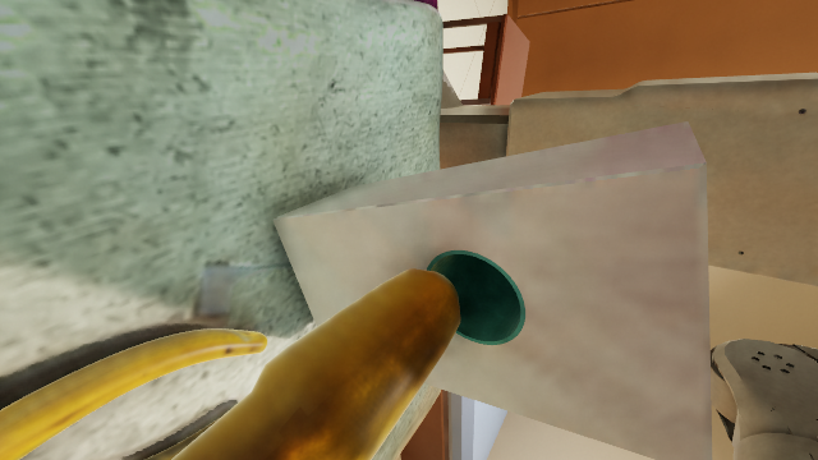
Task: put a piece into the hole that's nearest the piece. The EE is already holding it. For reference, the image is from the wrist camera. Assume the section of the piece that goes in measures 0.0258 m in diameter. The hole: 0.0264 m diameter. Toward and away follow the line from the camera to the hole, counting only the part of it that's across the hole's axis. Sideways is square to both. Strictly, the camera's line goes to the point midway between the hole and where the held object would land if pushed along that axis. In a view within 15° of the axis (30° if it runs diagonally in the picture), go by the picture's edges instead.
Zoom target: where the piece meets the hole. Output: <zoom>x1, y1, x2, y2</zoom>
<zoom>180, 110, 530, 460</zoom>
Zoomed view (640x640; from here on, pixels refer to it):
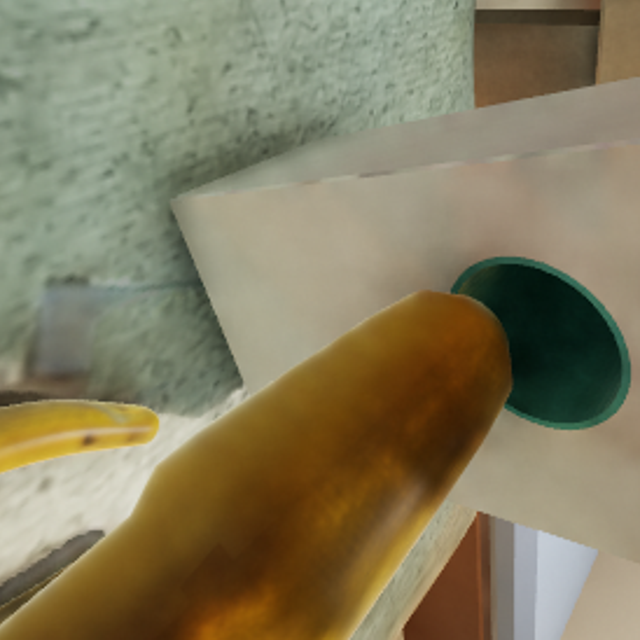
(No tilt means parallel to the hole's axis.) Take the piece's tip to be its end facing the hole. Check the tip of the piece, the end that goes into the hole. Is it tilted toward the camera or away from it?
Toward the camera
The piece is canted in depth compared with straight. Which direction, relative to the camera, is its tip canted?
Toward the camera
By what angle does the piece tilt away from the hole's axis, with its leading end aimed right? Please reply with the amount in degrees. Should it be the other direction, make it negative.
2
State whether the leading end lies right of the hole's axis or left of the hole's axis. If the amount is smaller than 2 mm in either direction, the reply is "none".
left
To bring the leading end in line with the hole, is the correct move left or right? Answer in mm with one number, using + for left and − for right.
-7.4
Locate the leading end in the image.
x=477, y=325
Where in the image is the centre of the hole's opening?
x=530, y=346
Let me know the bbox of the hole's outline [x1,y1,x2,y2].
[453, 263, 622, 422]
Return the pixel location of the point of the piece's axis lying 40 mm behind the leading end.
x=242, y=557
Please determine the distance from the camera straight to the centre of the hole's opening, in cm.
8.8 cm
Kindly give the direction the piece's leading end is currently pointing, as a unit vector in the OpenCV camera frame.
[0.67, -0.50, 0.55]
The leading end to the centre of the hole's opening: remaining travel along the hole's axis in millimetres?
4.7 mm
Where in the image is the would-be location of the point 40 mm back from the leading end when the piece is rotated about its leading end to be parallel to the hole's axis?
x=259, y=548
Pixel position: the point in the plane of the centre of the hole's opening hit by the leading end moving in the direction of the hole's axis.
x=493, y=308
